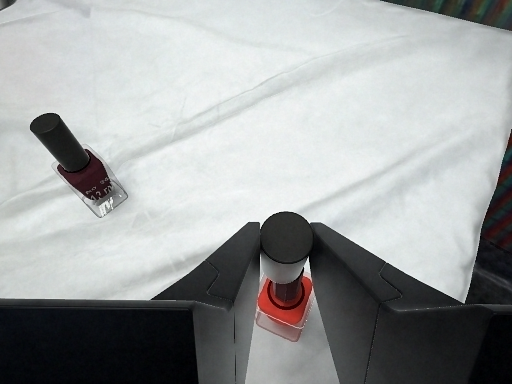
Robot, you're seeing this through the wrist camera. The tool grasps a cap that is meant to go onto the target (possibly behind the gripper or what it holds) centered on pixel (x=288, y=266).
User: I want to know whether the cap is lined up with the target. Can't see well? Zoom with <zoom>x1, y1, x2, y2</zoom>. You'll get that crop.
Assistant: <zoom>220, 190, 340, 310</zoom>
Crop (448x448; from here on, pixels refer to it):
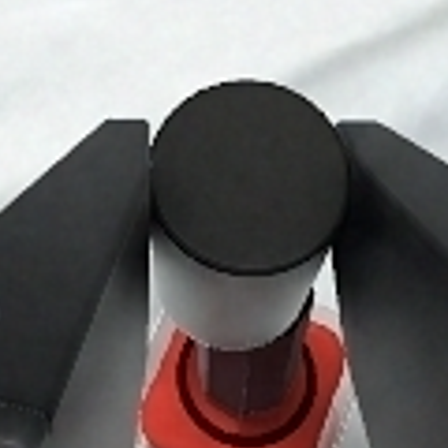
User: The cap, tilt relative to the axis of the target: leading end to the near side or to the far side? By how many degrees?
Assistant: far side, 8.3°
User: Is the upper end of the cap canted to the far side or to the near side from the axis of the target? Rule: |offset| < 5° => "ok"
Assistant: near side
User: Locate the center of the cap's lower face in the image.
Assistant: (231, 270)
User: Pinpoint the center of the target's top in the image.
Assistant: (255, 286)
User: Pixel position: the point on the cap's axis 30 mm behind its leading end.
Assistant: (246, 188)
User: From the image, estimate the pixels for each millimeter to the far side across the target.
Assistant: 8.8
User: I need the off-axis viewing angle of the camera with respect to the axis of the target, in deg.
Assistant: 21.1°
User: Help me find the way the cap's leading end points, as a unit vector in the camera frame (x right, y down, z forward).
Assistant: [0.03, 0.43, 0.90]
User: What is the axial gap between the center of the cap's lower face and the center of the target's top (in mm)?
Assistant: 1.4 mm
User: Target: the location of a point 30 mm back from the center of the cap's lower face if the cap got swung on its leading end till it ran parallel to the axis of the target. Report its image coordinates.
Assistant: (239, 140)
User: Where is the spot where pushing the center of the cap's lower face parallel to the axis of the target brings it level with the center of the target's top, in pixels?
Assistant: (230, 275)
